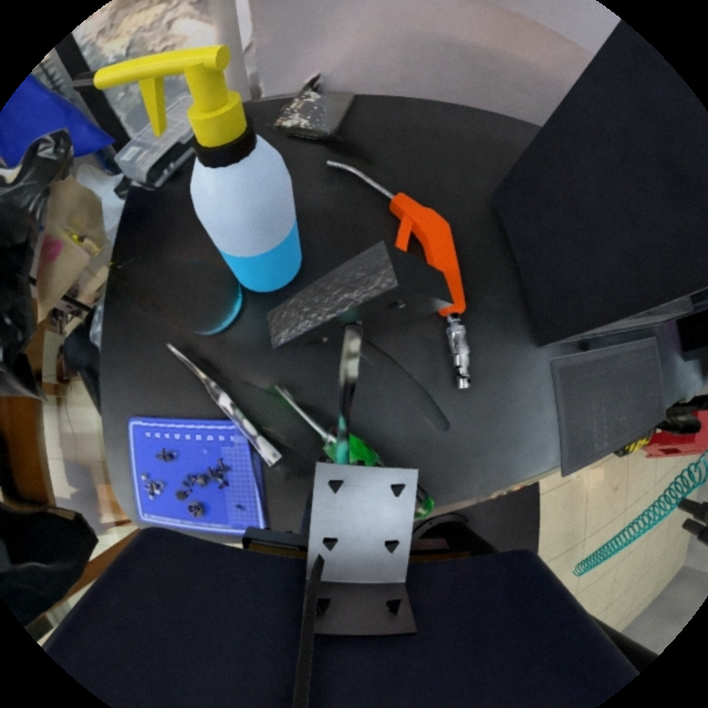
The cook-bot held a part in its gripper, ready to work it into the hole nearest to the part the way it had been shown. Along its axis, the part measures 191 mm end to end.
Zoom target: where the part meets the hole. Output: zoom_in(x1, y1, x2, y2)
zoom_in(320, 300, 440, 420)
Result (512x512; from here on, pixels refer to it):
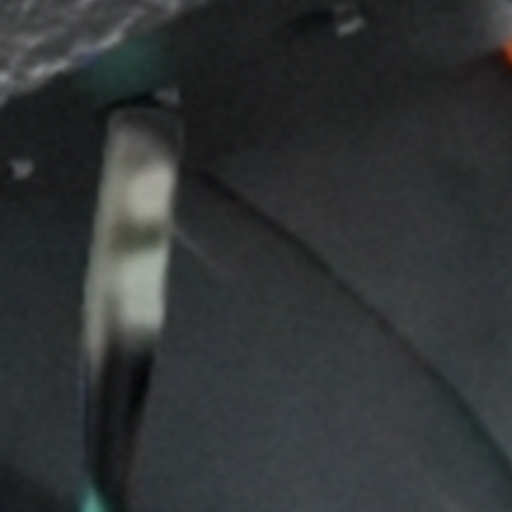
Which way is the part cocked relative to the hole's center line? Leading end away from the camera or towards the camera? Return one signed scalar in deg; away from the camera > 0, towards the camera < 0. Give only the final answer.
4
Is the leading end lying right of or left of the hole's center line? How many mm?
0.7 mm right
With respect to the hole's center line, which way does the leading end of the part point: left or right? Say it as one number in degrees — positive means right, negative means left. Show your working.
Leading end at (147, 116)
50 mm back along its center line: (102, 444)
If it were straight, that would be at (230, 437)
The difference has a component of 124.7 px left
At about 6.8 px/mm, that's 124.7 / 6.8 = 18.3 mm
Its back end leans asin(18.3 / 50) = 21° that way, so its leading end points right
So: 21
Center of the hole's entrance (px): (140, 107)
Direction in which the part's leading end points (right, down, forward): [0.13, -0.97, 0.19]
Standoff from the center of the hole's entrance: 4.2 mm
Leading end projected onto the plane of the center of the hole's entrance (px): (140, 91)
